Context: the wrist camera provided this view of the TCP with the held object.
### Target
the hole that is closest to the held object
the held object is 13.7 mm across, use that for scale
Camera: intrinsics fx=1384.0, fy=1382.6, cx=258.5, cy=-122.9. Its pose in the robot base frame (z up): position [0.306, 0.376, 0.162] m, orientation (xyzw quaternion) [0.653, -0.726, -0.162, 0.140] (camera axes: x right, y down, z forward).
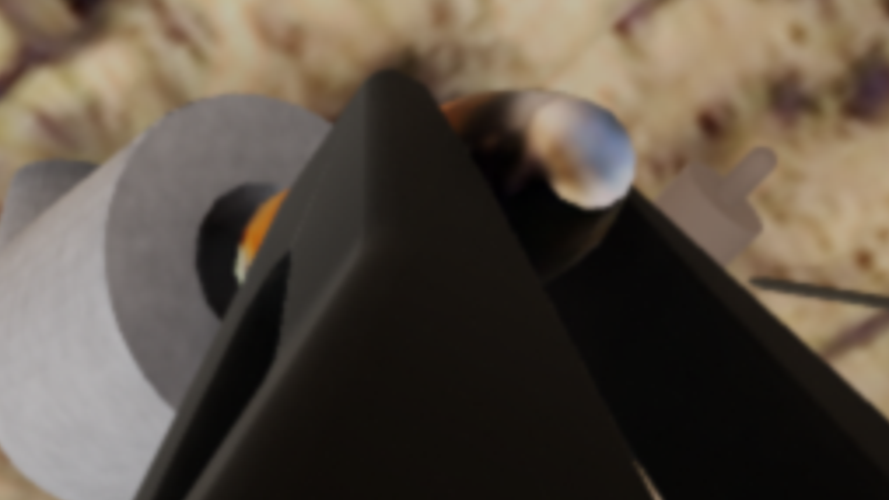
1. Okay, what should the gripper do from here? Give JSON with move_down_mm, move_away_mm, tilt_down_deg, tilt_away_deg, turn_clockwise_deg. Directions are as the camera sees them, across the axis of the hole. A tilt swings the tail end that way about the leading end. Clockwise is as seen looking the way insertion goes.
{"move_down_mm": -1.7, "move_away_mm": 0.2, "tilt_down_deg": -2, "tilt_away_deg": 13, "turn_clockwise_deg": 0}

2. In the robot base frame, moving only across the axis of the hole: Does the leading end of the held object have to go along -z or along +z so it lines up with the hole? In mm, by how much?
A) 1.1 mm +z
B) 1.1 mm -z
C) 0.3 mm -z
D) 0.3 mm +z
B

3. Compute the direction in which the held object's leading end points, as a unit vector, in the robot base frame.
[-0.67, 0.37, -0.64]

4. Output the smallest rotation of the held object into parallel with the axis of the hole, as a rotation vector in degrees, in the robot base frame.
[10, 7, -6]

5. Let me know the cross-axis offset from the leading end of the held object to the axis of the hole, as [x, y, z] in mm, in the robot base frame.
[1.2, 0.5, -1.1]

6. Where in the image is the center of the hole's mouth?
(271, 264)

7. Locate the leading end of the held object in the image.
(309, 267)

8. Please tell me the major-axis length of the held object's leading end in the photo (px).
161 px

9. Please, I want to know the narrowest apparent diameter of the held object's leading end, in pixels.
145 px

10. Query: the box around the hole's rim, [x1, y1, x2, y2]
[194, 183, 343, 350]

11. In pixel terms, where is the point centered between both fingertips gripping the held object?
(454, 188)

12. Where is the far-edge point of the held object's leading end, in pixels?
(374, 233)

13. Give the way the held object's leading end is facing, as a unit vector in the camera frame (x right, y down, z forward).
[-0.30, 0.37, 0.88]

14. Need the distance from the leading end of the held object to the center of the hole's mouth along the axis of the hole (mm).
5.5 mm

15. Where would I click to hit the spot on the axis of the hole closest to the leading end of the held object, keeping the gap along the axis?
(302, 248)

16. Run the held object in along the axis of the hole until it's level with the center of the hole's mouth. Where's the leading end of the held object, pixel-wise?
(278, 283)
